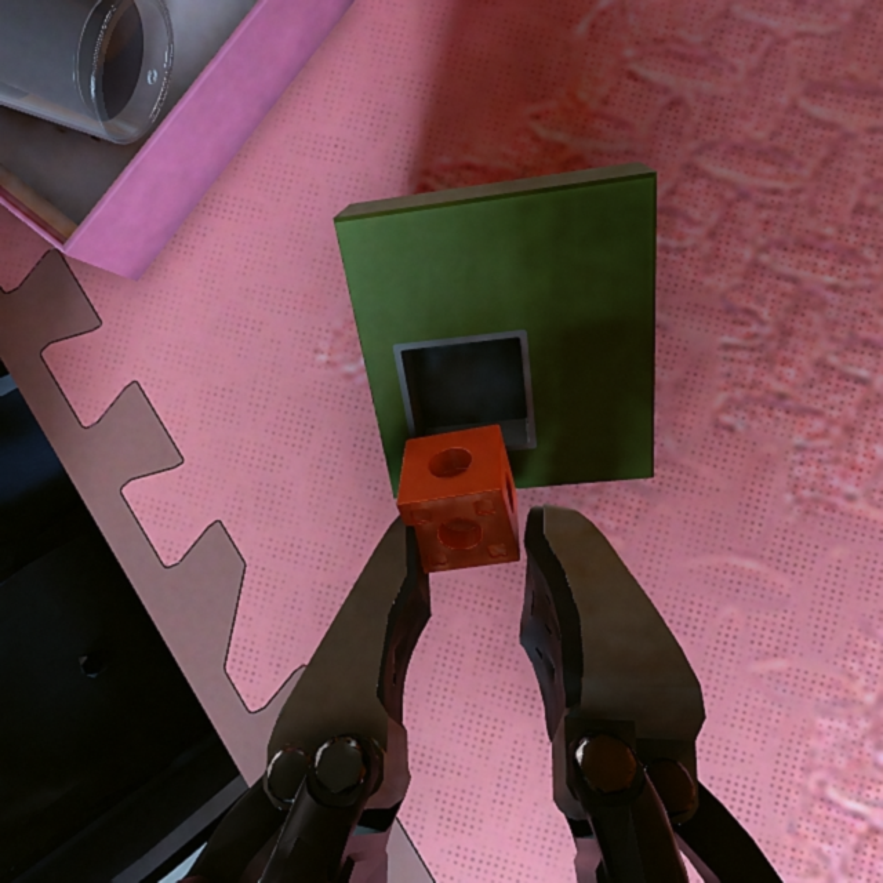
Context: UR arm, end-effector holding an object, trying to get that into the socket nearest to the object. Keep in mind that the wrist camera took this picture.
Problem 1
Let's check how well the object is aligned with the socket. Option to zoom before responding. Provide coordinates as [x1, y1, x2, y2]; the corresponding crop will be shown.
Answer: [290, 190, 690, 590]
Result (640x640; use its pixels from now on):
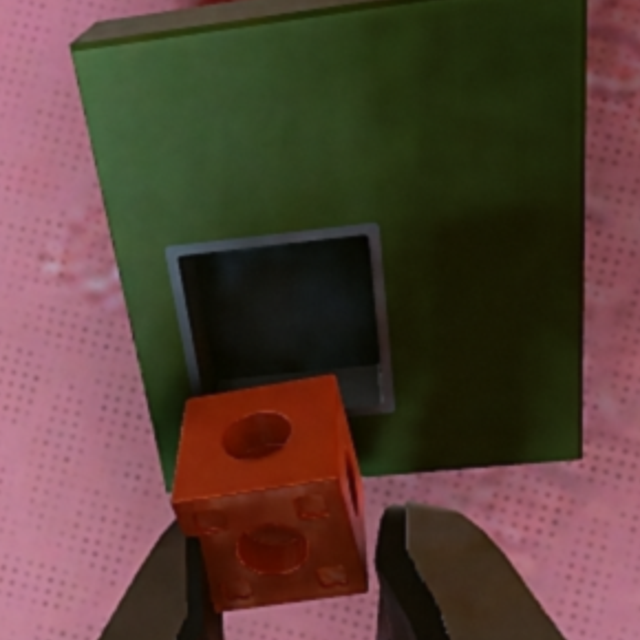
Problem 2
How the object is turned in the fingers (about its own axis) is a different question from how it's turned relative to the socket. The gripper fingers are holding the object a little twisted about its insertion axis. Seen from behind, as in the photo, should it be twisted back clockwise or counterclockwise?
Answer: Clockwise
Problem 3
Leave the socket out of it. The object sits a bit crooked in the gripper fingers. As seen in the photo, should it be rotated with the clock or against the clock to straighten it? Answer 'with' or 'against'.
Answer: with
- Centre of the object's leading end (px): (276, 442)
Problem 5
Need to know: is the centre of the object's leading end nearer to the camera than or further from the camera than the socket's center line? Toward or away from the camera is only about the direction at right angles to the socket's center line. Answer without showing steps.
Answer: Further
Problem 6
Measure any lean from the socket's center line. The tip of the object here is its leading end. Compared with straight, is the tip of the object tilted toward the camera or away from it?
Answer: The tip is tilted 9° toward the camera.
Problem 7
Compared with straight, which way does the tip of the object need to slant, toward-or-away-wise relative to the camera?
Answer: Away from the camera
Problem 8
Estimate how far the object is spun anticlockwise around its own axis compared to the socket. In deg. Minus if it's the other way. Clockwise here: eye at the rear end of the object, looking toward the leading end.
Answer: 6
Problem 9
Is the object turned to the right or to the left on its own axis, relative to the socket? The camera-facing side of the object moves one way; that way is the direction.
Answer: Left
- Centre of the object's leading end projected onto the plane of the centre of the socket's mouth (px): (278, 428)
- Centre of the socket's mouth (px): (283, 332)
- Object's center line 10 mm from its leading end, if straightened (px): (273, 484)
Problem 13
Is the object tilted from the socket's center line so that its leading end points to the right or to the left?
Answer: Left
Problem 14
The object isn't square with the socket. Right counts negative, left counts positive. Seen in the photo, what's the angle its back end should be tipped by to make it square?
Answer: 2°
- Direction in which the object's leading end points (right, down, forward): [0.05, -0.62, 0.78]
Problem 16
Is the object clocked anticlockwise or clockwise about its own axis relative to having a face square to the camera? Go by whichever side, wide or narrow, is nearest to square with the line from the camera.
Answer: Anticlockwise
